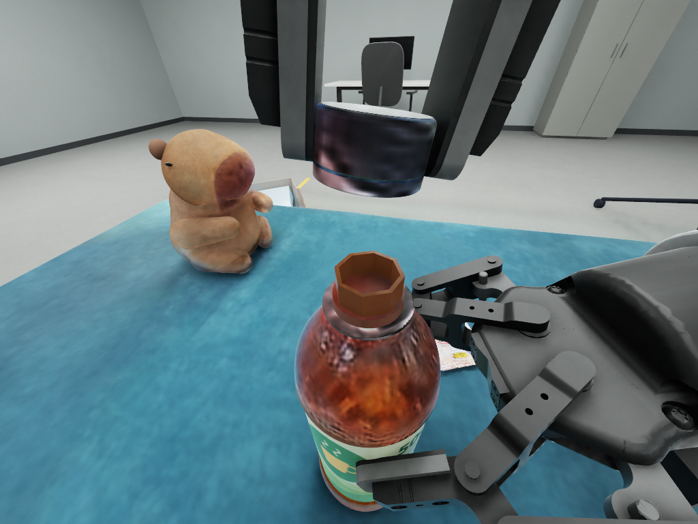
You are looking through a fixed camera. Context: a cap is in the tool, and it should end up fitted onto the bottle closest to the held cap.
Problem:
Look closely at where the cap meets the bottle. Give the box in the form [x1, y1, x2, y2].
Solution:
[230, 70, 510, 350]
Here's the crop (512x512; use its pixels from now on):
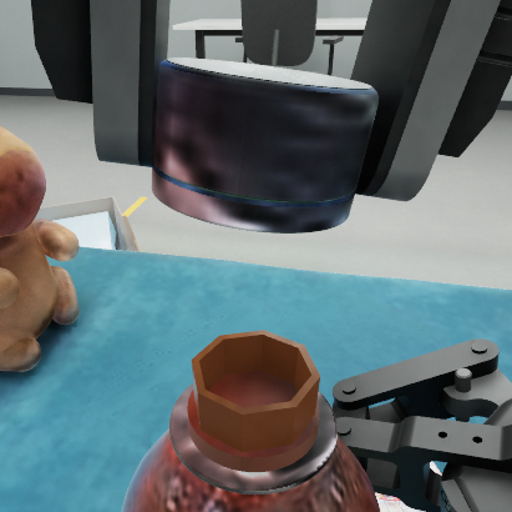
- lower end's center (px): (250, 196)
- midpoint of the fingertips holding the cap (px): (261, 111)
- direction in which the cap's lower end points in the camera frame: [-0.11, 0.81, 0.57]
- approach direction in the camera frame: [0.02, 0.78, 0.62]

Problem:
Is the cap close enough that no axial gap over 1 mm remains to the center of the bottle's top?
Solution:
no
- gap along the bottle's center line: 29.6 mm
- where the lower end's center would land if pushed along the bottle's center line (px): (246, 355)

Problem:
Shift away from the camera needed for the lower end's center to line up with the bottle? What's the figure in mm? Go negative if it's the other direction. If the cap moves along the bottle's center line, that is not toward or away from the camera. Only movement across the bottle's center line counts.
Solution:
-3.1

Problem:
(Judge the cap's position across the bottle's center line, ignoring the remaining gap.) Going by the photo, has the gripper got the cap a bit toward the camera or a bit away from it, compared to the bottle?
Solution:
A bit away from the camera, 3.1 mm.

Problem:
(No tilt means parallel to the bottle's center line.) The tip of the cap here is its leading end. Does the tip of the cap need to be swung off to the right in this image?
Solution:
Yes.

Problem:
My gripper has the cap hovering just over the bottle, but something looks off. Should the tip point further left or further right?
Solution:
Further right.

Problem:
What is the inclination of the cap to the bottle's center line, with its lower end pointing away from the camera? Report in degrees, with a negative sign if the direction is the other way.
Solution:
-4

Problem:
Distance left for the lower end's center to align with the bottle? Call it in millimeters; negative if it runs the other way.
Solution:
-1.4
